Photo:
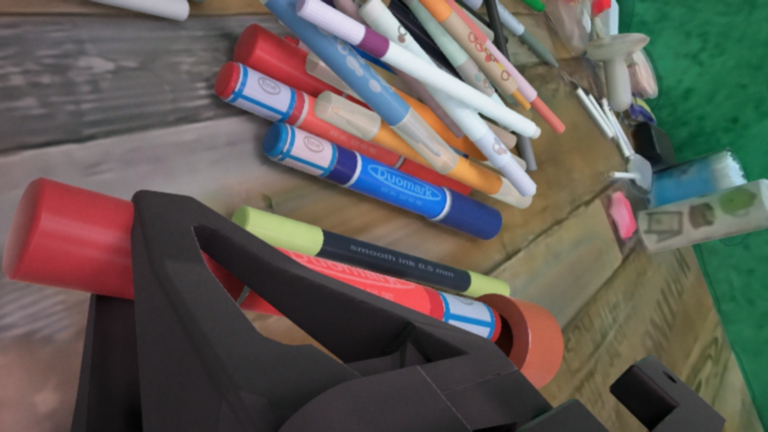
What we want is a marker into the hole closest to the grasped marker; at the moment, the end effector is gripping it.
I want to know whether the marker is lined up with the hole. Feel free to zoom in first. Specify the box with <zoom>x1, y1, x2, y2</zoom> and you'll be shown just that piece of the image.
<zoom>410, 260, 570, 420</zoom>
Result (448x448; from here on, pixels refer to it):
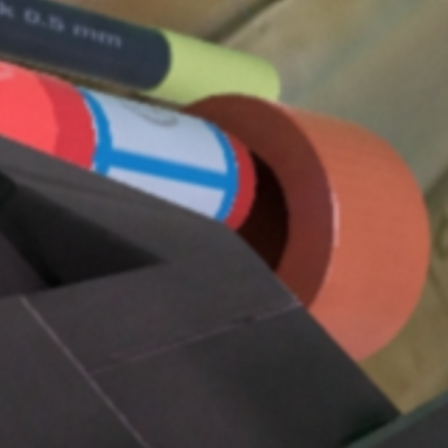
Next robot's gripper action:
Move the marker 4.4 mm toward the bottom of the picture. Then push it straight in.
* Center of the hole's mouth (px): [221, 223]
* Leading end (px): [213, 186]
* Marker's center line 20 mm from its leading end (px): [113, 164]
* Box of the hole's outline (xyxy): [157, 144, 288, 305]
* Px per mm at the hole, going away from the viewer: 6.5
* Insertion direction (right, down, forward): [0.71, 0.24, 0.66]
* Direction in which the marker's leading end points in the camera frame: [0.71, 0.25, 0.65]
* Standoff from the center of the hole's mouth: 2.8 mm
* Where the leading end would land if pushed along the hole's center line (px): [226, 188]
